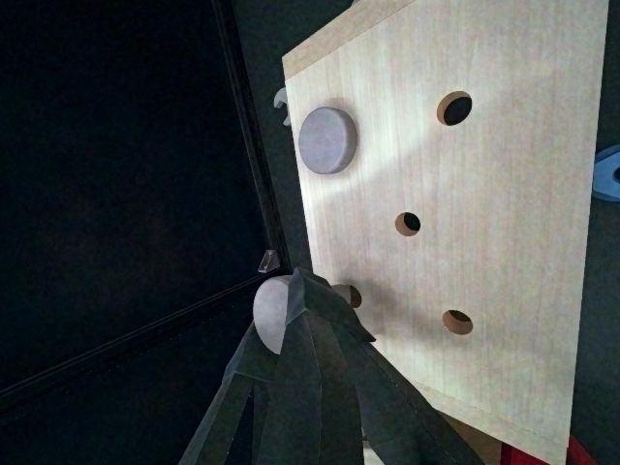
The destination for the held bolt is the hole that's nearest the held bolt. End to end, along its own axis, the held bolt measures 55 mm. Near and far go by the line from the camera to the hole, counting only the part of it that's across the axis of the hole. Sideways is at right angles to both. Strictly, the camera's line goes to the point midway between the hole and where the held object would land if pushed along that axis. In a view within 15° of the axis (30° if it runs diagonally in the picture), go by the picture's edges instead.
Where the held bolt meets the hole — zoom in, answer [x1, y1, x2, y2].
[310, 250, 410, 350]
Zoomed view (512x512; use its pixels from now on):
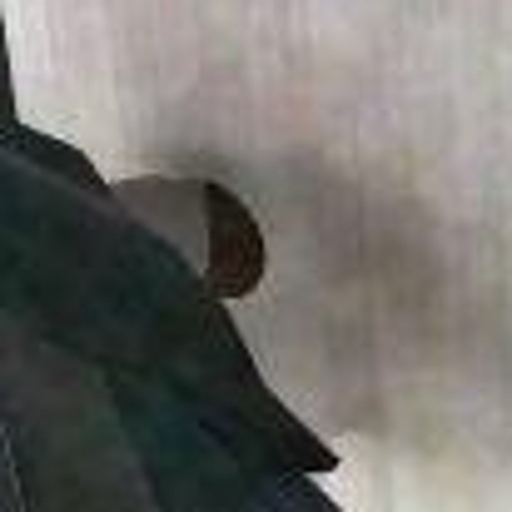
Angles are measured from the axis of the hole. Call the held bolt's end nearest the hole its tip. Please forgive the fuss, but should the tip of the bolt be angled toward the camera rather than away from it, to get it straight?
Yes
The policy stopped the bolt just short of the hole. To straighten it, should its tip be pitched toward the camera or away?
Its tip should be pitched toward the camera.
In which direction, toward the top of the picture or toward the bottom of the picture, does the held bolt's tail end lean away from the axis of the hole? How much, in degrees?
11° up
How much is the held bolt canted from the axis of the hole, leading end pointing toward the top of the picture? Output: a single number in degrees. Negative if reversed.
-11
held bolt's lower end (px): (159, 234)
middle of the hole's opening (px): (208, 238)
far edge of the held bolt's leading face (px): (120, 263)
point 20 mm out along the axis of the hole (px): (114, 315)
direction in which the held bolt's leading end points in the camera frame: [0.64, 0.05, 0.77]
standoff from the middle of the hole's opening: 0.0066 m
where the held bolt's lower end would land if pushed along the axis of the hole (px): (189, 211)
